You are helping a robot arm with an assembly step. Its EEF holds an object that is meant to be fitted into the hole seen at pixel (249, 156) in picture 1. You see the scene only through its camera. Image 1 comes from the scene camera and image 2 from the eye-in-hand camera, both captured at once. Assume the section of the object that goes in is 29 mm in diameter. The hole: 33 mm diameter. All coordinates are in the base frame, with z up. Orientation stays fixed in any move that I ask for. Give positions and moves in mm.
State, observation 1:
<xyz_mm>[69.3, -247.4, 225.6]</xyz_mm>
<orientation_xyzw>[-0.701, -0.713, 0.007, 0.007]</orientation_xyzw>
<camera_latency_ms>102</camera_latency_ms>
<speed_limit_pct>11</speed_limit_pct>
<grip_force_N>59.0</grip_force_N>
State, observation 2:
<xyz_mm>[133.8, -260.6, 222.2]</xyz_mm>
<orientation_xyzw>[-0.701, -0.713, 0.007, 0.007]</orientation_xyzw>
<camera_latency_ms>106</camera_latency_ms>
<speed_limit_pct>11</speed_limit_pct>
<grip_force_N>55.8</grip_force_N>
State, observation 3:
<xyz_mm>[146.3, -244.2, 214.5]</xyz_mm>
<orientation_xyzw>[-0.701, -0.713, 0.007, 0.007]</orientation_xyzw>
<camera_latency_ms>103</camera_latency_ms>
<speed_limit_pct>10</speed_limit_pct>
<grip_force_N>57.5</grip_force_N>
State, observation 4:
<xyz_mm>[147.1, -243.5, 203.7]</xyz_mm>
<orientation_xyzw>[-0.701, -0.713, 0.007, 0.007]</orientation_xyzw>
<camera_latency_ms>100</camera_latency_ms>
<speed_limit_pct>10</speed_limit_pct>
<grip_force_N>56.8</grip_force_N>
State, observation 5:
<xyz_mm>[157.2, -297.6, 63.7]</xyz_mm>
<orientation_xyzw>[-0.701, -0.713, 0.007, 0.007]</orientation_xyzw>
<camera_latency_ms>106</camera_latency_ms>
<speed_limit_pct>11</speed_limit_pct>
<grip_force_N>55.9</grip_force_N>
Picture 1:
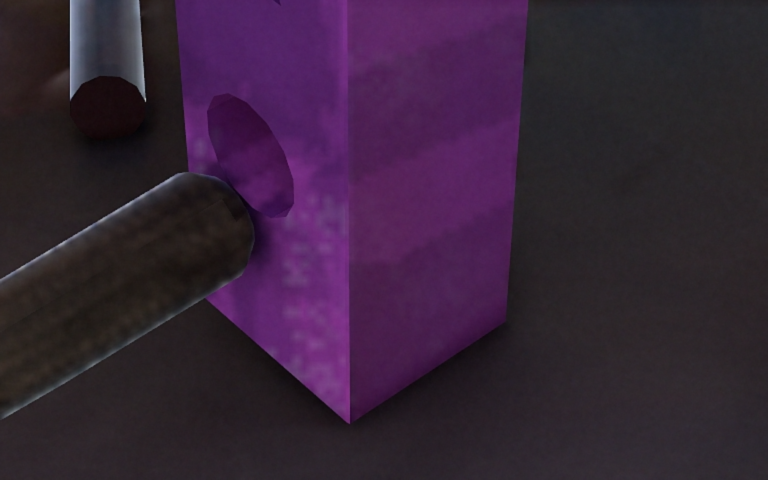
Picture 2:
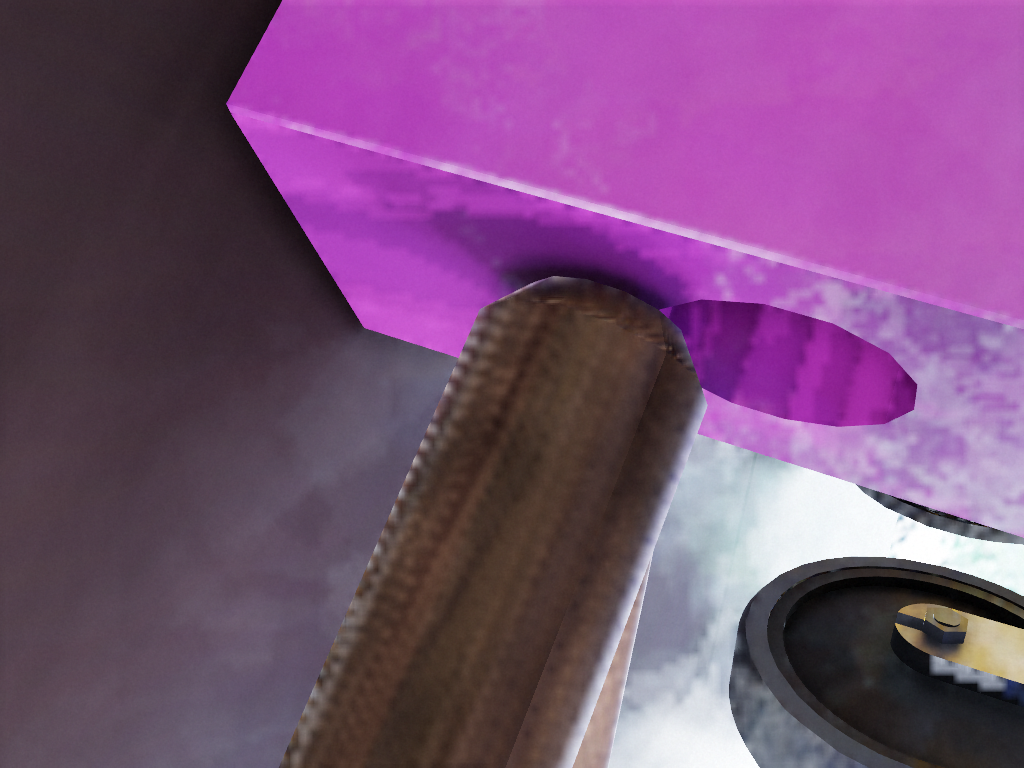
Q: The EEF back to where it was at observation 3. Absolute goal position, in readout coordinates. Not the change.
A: [146.3, -244.2, 214.5]
